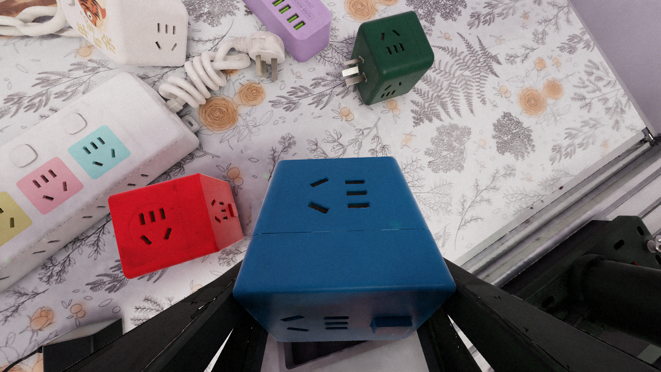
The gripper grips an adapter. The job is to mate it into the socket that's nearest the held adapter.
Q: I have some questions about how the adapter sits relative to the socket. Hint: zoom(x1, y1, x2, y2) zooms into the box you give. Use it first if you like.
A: zoom(210, 72, 510, 372)
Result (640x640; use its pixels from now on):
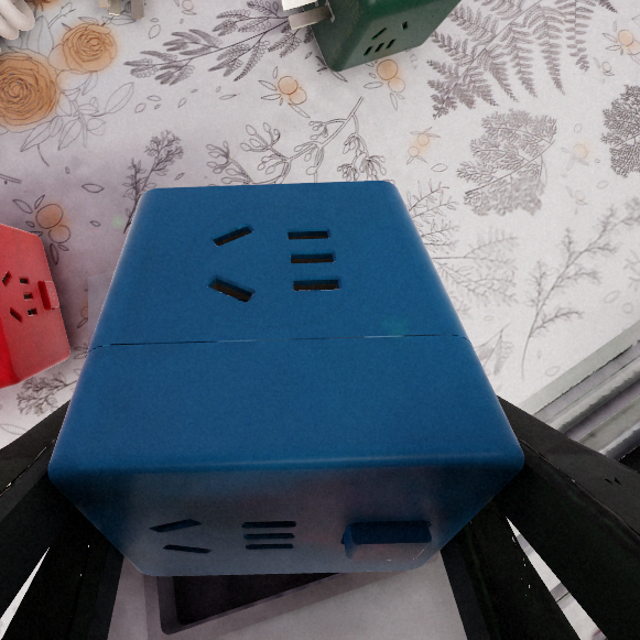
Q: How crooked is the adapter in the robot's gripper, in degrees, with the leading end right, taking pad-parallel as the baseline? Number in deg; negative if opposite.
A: 0.3
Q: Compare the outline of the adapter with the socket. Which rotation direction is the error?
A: Clockwise
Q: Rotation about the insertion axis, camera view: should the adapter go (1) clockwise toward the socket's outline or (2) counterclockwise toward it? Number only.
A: 2
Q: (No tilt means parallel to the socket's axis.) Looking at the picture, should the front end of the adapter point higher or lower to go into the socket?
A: higher
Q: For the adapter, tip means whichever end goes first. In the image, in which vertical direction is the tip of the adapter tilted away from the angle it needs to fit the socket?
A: Down
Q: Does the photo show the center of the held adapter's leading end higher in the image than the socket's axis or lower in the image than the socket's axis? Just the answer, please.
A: Higher
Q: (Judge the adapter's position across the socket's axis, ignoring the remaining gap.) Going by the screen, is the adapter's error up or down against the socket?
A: The error is up on the screen.
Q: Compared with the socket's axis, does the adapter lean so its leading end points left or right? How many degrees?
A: Left, 0.6°
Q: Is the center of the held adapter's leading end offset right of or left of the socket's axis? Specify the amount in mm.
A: Right, 3.5 mm
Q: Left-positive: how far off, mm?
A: -3.5 mm
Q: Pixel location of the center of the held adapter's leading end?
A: (275, 434)
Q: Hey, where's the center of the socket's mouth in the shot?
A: (263, 448)
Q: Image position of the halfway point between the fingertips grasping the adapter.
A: (274, 379)
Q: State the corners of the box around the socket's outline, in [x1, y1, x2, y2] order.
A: [139, 321, 424, 637]
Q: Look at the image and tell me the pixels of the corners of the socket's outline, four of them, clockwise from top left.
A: (139, 371), (331, 321), (424, 548), (161, 637)
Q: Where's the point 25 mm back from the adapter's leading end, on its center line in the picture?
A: (274, 385)
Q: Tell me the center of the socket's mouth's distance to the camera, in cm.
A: 12.9 cm
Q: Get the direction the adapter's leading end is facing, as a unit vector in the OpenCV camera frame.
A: [0.03, 0.75, 0.66]
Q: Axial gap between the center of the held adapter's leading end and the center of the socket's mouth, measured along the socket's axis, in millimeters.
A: Can't tell exactly from nearly end-on: probably 0 to 12 mm. A side view would settle it.
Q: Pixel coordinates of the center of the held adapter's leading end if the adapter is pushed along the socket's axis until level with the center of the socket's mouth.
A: (275, 443)
